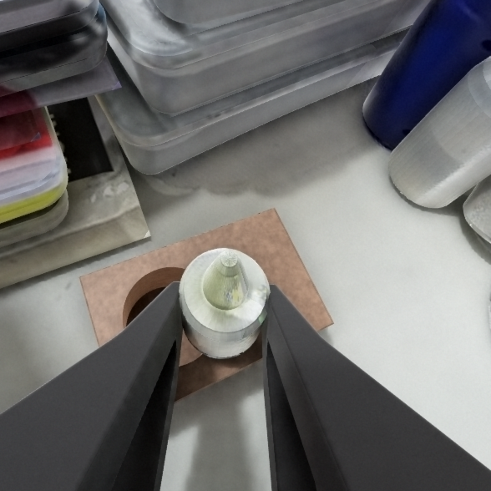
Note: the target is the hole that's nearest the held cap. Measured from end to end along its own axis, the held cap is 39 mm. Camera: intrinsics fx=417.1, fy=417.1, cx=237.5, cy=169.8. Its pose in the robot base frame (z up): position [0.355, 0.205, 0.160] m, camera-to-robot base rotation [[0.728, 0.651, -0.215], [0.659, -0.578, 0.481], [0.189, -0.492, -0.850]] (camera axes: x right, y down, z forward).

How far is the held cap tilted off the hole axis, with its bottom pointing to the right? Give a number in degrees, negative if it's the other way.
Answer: 8
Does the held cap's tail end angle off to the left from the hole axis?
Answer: yes
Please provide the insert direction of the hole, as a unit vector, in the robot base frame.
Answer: [0.00, 0.00, -1.00]
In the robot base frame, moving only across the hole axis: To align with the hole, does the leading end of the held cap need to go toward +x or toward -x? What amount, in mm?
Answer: -x, 10.9 mm
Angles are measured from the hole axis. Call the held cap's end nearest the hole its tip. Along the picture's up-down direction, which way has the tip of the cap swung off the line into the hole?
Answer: Downward
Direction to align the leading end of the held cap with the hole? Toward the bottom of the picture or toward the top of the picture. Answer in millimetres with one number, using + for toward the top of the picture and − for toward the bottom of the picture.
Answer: 1.3
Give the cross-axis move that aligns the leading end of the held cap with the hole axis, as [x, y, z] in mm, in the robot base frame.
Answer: [-10.9, -8.1, 0.0]
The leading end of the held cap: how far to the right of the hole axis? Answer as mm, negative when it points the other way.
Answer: 13.6
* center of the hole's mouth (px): [171, 314]
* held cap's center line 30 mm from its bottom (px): [224, 273]
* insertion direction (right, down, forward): [-0.19, 0.49, 0.85]
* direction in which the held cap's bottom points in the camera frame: [-0.06, 0.59, 0.80]
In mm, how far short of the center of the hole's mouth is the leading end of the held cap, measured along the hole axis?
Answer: Unclear from nearly end-on: probably 4 to 18 mm. A side view would settle it.
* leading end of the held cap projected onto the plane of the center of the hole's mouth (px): [217, 320]
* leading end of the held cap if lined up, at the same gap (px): [172, 309]
